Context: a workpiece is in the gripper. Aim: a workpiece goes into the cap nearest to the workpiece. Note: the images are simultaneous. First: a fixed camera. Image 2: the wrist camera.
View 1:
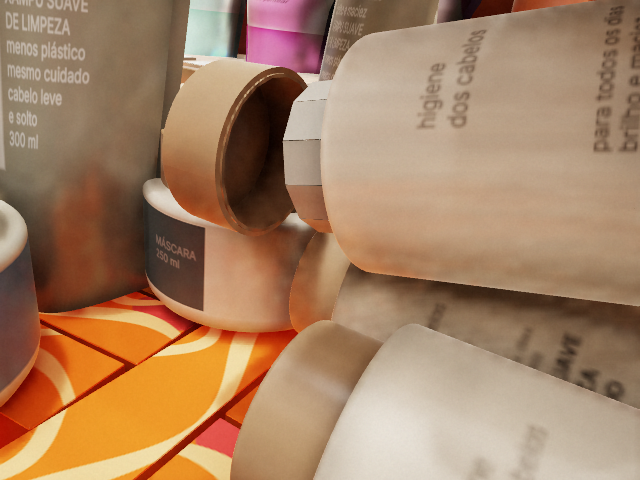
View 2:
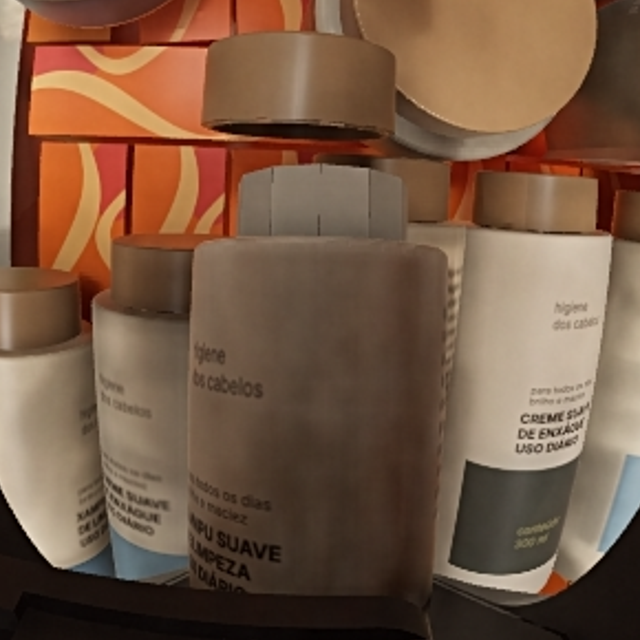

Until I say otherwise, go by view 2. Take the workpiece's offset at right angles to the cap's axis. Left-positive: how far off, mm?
-6.4 mm
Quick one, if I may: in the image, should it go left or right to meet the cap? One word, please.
left
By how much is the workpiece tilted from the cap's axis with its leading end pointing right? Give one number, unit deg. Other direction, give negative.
-1
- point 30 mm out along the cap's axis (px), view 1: (374, 182)
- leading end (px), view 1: (325, 158)
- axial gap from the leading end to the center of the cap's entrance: 12.2 mm
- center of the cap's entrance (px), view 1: (274, 155)
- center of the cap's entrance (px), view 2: (297, 132)
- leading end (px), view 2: (322, 185)
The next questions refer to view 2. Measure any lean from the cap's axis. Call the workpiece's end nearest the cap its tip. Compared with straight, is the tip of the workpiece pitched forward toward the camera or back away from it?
The tip is pitched back away from the camera.
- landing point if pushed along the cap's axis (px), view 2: (325, 133)
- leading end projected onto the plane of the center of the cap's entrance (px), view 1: (288, 148)
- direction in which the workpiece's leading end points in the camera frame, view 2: [0.03, -0.99, 0.16]
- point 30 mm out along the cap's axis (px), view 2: (291, 259)
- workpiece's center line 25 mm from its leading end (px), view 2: (319, 292)
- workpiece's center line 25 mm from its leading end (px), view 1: (413, 157)
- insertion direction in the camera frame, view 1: [-0.85, -0.29, 0.44]
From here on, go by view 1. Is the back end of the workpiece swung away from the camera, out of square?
No
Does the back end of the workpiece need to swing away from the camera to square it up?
Yes
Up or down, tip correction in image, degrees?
Up 12°
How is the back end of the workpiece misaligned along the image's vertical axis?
Tilted up
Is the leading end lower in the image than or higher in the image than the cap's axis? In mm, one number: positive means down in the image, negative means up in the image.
-2.8
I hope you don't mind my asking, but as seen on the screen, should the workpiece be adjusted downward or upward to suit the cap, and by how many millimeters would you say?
Downward, 2.8 mm
